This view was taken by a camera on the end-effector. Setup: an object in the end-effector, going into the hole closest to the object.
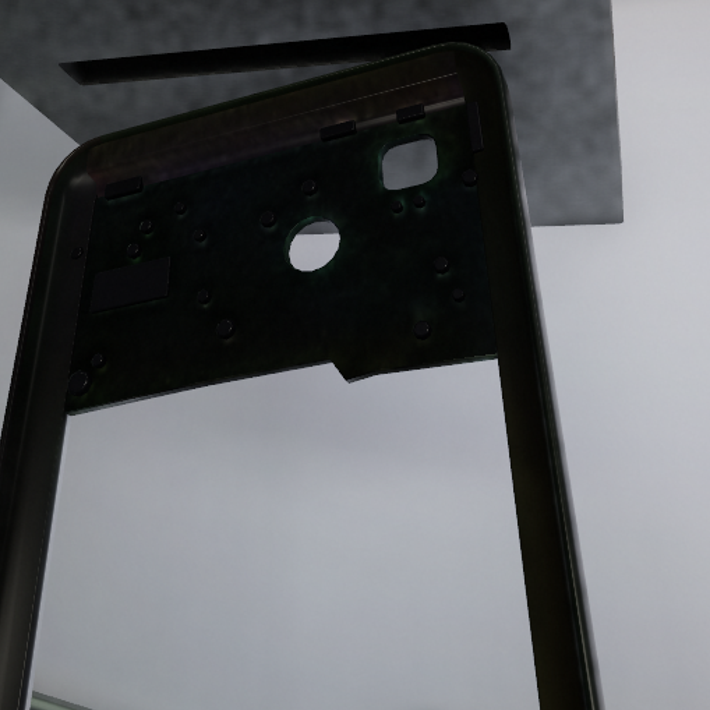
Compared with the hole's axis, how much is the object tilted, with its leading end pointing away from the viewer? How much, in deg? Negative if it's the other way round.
7
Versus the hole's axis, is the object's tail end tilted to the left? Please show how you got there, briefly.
Leading end at (267, 101)
50 mm back along its center line: (259, 390)
If it were straight, that would be at (217, 400)
The difference has a component of 39.1 px to the right
At about 7.26 px/mm, that's 39.1 / 7.26 = 5.4 mm
Its tail end leans asin(5.4 / 50) = 6° that way, so its leading end points to the left
Answer: No
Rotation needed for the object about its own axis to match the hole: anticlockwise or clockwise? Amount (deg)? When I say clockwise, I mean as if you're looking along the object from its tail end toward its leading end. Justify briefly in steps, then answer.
Across its leading end, its midline runs from (86, 150) to (470, 46)
Matched to the hole, that would run from (76, 141) to (474, 57)
So it's rolled about 5° anticlockwise
Answer: 5° clockwise
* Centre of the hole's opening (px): (274, 56)
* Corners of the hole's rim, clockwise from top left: (56, 63), (506, 21), (512, 49), (80, 85)
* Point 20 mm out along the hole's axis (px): (257, 159)
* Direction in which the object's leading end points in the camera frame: [-0.07, -0.85, 0.52]
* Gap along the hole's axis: 9.0 mm
